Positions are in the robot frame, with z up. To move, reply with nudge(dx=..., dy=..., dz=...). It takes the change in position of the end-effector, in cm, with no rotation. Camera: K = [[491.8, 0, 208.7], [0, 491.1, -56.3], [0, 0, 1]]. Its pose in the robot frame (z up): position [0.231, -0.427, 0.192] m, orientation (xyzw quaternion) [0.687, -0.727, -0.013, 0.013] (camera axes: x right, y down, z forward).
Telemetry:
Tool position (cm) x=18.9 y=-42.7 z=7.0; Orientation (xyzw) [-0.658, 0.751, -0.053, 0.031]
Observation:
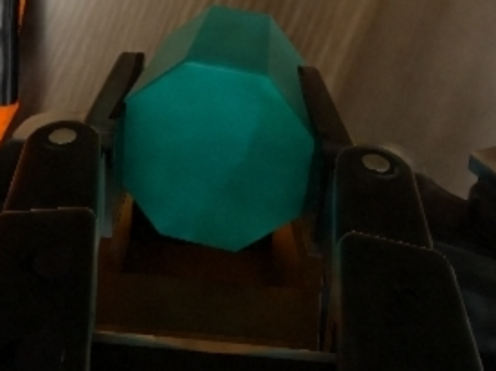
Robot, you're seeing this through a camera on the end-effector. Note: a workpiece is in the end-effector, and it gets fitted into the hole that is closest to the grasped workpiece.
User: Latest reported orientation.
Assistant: [-0.658, 0.751, -0.053, 0.031]

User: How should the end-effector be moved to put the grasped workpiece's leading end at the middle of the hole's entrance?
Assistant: nudge(dx=-1.1, dy=0.2, dz=-0.5)
